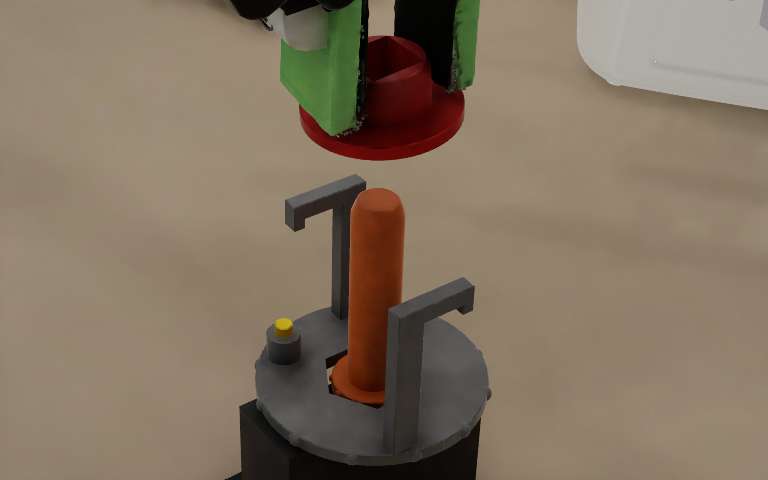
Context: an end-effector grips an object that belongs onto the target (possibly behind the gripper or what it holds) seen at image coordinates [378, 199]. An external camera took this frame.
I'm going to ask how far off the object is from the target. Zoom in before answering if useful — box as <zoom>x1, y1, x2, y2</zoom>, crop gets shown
<zoom>230, 20, 500, 290</zoom>
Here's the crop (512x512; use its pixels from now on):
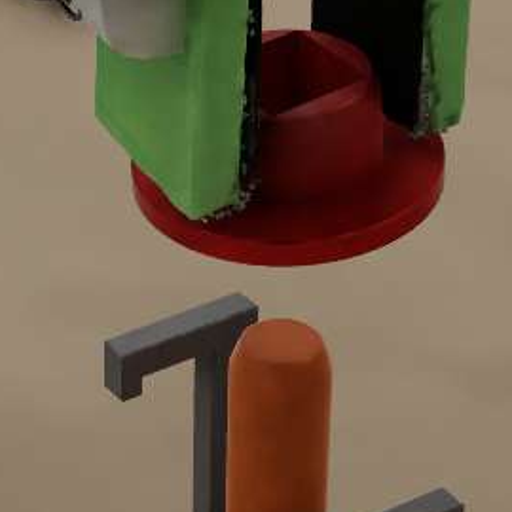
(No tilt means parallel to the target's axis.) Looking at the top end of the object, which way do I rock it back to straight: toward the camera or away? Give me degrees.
Away from the camera, 2.1°
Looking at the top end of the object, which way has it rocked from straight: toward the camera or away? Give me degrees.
Toward the camera, 2.1°
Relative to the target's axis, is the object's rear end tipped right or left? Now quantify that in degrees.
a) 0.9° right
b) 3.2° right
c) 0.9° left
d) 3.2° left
d
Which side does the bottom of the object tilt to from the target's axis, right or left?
Right
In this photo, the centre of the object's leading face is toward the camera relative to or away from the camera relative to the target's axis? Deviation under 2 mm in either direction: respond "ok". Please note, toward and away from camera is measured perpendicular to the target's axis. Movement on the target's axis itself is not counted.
ok
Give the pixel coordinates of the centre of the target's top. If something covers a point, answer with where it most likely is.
(281, 339)
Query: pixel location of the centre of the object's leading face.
(288, 179)
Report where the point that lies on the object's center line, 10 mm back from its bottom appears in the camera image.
(286, 113)
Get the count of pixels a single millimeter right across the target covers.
7.5
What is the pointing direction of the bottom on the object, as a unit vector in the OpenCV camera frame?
[0.03, 0.79, 0.61]
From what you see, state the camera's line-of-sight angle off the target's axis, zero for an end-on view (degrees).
55.6°
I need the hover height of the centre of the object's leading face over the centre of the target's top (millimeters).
25.1 mm
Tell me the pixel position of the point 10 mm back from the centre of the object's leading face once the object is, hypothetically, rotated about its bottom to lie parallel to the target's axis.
(291, 111)
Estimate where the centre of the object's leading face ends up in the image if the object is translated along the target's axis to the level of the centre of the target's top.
(283, 341)
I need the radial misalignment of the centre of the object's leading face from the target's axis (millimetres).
0.4 mm
